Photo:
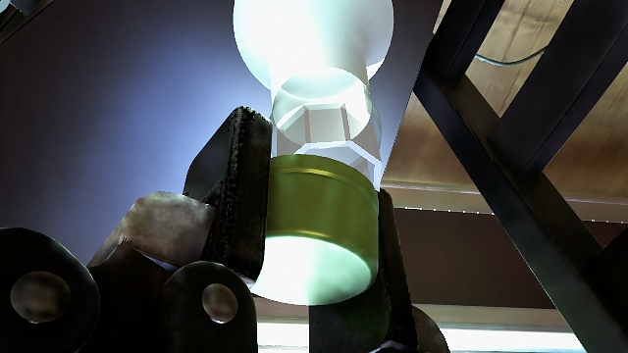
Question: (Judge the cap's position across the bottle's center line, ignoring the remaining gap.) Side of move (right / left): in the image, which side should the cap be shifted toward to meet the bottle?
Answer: Right
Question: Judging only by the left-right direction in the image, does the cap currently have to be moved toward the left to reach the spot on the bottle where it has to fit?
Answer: No
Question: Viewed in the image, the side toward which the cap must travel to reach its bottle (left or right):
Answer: Right
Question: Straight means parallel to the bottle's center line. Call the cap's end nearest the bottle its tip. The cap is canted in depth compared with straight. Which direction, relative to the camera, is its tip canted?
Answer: Toward the camera
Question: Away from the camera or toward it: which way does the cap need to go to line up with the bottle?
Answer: away
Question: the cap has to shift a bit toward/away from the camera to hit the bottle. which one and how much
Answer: away, 0.8 mm
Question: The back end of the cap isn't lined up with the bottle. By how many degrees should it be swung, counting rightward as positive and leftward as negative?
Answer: +8°
